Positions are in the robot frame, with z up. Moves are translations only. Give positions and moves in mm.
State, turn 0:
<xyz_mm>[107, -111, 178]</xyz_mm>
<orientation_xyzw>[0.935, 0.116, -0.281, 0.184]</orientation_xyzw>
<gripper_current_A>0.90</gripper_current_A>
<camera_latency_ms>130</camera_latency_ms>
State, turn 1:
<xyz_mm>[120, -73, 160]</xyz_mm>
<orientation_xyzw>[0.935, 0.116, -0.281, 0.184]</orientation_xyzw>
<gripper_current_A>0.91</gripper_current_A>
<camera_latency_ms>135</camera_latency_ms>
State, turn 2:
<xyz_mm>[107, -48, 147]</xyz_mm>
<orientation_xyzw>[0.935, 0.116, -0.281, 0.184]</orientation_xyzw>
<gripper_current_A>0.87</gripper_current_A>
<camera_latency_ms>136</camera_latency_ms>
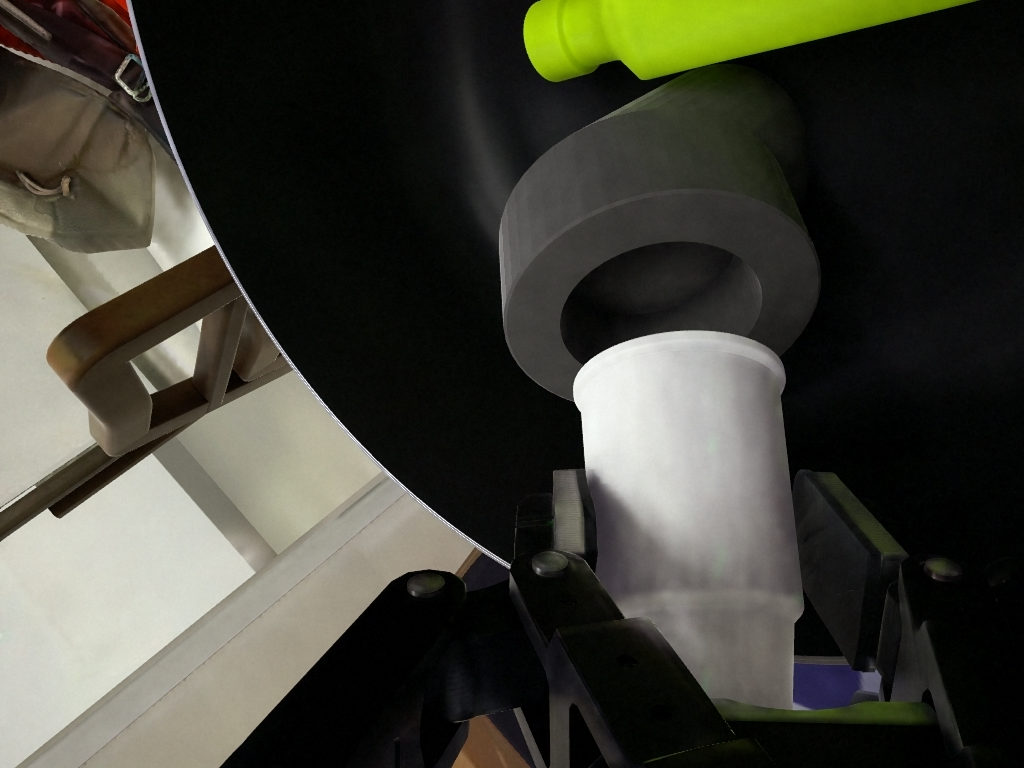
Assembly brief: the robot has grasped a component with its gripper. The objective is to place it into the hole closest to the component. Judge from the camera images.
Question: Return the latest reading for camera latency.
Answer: 136 ms
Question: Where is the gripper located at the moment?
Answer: [107, -48, 147]
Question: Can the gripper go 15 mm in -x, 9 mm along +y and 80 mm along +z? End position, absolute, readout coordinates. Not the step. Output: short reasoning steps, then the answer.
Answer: Now at [107, -48, 147]
Move by [-15, 9, 80]
x: 107 - 15 = 92
y: -48 + 9 = -39
z: 147 + 80 = 227
Final answer: [92, -39, 227]
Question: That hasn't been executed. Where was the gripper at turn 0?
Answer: [107, -111, 178]
